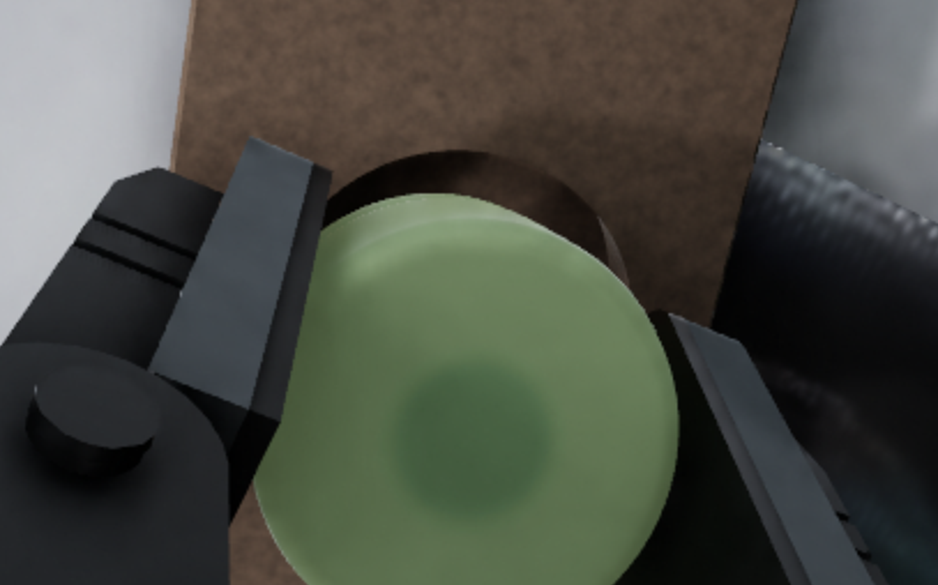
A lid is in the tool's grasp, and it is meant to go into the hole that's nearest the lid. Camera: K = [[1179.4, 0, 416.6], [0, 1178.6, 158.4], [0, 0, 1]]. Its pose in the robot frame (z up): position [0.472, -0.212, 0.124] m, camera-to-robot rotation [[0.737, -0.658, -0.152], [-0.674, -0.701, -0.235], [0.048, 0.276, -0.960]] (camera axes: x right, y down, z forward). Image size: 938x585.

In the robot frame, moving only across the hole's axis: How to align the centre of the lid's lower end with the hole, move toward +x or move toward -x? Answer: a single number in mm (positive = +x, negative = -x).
0

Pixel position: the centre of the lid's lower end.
(431, 376)

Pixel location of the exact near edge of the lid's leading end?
(397, 196)

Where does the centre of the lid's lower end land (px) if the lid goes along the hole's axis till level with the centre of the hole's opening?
(419, 285)

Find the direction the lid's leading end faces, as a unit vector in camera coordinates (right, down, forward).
[-0.14, -0.05, 0.99]

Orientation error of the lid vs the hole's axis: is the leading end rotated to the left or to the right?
Left

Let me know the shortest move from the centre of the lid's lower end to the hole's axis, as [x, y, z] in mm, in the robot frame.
[-0.3, -5.1, 0.0]

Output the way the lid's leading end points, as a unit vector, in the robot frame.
[-0.22, -0.11, -0.97]

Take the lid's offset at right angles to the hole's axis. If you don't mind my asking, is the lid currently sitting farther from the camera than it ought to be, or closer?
closer

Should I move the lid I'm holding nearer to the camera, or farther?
I should move it farther.

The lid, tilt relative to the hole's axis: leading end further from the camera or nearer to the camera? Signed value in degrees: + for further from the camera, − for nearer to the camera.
12.2

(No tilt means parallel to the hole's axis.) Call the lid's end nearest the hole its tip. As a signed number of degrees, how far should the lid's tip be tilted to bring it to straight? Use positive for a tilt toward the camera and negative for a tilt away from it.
+12.2°

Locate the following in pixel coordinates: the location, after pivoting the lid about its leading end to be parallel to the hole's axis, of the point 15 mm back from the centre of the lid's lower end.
(444, 477)

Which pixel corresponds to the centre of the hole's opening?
(453, 323)

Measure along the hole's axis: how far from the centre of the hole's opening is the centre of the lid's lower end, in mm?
19 mm

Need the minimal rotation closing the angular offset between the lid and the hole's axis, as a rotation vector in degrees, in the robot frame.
[6, -13, 0]
